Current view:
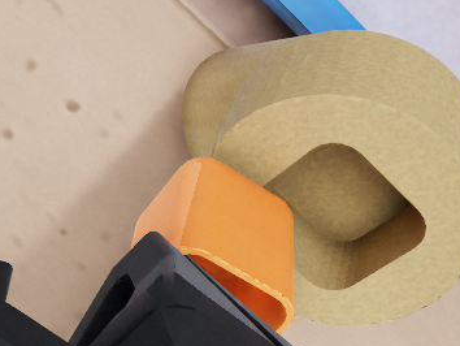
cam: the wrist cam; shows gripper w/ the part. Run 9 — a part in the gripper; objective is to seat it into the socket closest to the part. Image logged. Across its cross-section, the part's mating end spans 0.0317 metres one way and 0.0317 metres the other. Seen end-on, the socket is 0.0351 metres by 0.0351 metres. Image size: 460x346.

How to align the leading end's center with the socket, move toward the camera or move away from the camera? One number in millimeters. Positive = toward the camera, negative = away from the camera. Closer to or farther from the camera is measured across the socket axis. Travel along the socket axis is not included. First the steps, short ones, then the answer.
Leading end at (214,219), socket at (332,220)
Gap along the axis ≈ 3.4 mm
Pushed straight in, it lands at (217,211)
Its miss has a component of 26.5 px away from the camera
Scale that way ≈ 3.31 px/mm
Offset = 26.5 / 3.31 = 8.0 mm
Answer: 8.0

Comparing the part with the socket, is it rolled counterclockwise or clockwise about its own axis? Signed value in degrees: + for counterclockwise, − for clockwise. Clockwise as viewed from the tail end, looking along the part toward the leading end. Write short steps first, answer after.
Across its leading end, its midline runs from (160,188) to (265,249)
Matched to the socket, that would run from (166,182) to (259,255)
So it's rolled about 9° counterclockwise
Answer: 9

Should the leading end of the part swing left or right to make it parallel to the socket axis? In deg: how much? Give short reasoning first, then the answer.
Leading end at (214,219)
10 mm back along its center line: (211,245)
If it were straight, that would be at (204,243)
The difference has a component of 7.0 px right
At about 4.23 px/mm, that's 7.0 / 4.23 = 1.7 mm
Its tail end leans asin(1.7 / 10) = 10° that way, so its leading end points left
Answer: Right, 10 degrees

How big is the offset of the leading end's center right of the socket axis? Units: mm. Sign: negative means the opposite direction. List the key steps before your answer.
Leading end at (214,219), socket at (332,220)
Gap along the axis ≈ 3.4 mm
Pushed straight in, it lands at (217,211)
Its miss has a component of 112.6 px left
Scale that way ≈ 4.14 px/mm
Offset = 112.6 / 4.14 = 27.2 mm
Answer: -27.2

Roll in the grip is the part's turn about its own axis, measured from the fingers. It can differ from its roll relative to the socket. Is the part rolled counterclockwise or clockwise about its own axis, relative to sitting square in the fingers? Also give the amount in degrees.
Counterclockwise, 8 degrees

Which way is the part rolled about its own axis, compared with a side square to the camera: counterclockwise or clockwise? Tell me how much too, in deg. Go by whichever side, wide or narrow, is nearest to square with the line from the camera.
Clockwise, 29 degrees

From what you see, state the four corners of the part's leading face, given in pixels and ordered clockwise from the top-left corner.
(196,144), (304,209), (230,286), (127,228)

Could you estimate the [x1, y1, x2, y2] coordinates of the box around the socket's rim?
[231, 130, 440, 300]

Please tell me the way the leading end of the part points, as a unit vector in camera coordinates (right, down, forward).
[0.12, -0.61, 0.78]

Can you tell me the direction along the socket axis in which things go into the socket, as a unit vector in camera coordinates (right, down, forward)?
[0.28, -0.58, 0.77]

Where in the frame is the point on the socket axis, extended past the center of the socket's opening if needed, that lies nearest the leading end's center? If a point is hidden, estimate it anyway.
(330,228)
